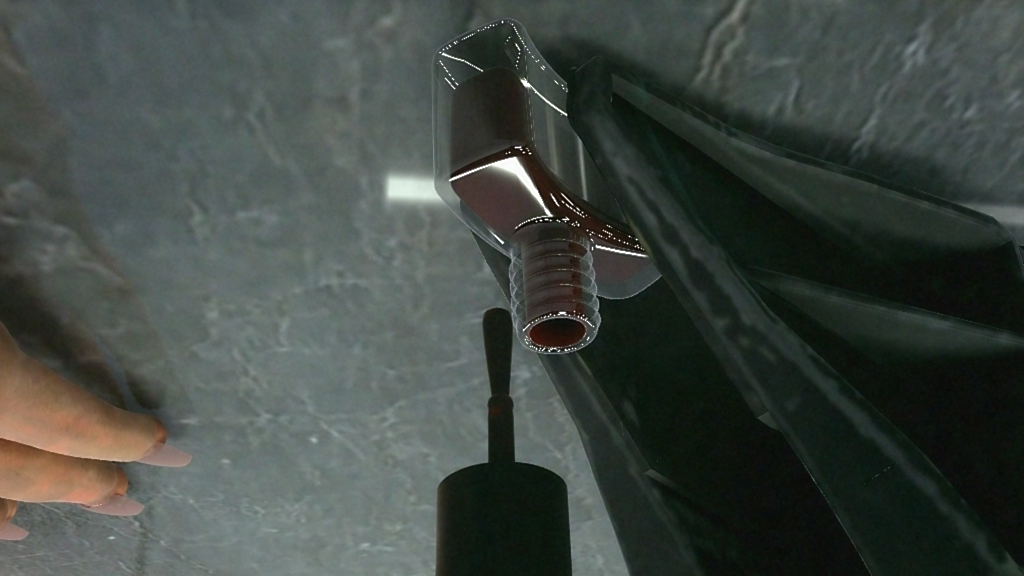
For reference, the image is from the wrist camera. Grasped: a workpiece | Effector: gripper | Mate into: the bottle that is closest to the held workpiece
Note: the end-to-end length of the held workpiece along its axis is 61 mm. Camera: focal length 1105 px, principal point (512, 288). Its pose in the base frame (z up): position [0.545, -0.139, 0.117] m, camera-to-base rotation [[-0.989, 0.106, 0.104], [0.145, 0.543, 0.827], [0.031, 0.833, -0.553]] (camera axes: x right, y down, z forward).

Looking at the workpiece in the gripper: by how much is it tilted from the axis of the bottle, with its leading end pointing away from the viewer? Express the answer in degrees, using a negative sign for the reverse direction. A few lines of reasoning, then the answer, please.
If it were straight, the workpiece would be seen about 58° from end-on
It's seen about 55° from end-on
Its back end leans 58 - 55 = 3° toward the viewer, so its leading end points away from the viewer
Answer: 3

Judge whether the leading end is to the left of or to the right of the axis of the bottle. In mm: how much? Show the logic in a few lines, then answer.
Leading end at (497, 312), bottle at (557, 333)
Gap along the axis ≈ 0.4 mm
Pushed straight in, it lands at (497, 310)
Its miss has a component of 59.2 px to the left
Scale that way ≈ 7.63 px/mm
Offset = 59.2 / 7.63 = 7.8 mm
Answer: left, 7.8 mm

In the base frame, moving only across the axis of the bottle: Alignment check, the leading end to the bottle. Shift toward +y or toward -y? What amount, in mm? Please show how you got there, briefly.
Move to the right ≈ 7.8 mm, along [-0.99, 0.11, 0.00]
Move away from the viewer ≈ 6.4 mm, along [0.11, 0.99, 0.00]
y: 7.8 × 0.11 + 6.4 × 0.99 = 7.2 mm
Answer: +y, 7.2 mm

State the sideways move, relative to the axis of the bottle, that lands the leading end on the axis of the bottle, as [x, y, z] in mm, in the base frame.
[-7.0, 7.2, 0.0]

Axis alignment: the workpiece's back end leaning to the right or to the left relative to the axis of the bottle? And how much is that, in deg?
0°

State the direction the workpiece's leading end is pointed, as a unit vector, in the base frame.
[0.00, 0.04, -1.00]

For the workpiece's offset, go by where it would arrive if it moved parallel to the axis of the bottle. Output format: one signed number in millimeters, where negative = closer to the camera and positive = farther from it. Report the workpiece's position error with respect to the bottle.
-6.4

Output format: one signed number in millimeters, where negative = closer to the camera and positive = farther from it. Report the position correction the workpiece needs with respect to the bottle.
6.4

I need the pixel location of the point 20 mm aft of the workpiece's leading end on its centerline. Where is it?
(499, 452)

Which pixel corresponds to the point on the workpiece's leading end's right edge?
(512, 312)

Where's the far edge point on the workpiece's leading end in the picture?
(497, 321)

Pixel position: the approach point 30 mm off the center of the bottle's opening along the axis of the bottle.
(571, 550)

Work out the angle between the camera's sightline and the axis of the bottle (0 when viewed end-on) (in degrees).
59°

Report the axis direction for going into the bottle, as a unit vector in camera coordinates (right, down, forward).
[-0.03, -0.83, 0.55]

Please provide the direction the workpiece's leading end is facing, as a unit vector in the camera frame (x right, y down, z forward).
[-0.02, -0.81, 0.59]

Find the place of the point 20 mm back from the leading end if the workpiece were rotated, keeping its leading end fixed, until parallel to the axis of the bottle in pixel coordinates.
(501, 455)
